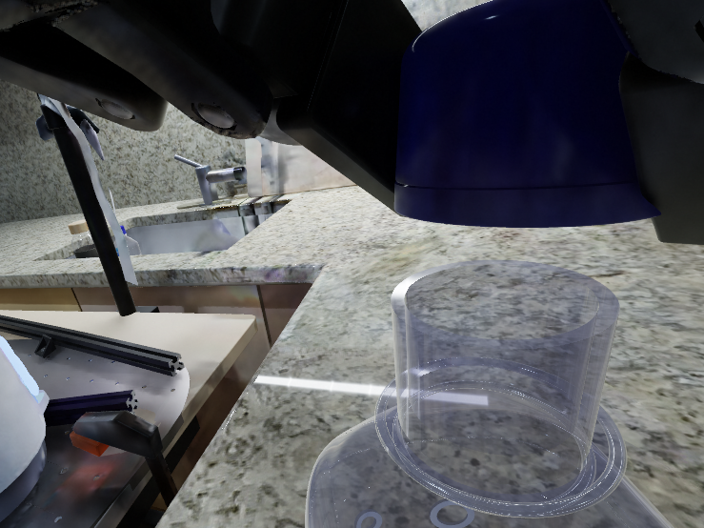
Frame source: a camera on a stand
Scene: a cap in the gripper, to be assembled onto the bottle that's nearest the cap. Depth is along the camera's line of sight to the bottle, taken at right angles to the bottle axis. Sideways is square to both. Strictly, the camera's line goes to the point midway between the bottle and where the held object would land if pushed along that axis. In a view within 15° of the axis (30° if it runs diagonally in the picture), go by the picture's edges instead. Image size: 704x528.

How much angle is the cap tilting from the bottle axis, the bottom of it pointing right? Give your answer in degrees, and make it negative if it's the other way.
-3
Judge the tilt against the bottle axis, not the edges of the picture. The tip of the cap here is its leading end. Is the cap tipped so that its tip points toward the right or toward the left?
Its tip points toward the left.
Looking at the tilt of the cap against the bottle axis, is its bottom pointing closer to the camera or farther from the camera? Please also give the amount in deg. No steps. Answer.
closer, 7°
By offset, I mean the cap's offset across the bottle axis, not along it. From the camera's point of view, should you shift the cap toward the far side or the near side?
The near side
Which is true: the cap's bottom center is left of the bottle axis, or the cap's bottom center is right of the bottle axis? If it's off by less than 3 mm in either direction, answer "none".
none
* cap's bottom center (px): (512, 206)
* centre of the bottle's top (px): (491, 295)
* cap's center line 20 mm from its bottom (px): (536, 35)
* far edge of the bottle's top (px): (495, 259)
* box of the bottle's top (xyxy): [390, 259, 620, 349]
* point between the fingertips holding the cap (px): (554, 169)
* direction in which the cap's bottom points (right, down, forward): [0.08, 0.93, 0.36]
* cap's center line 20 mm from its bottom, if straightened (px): (525, 35)
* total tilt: 7°
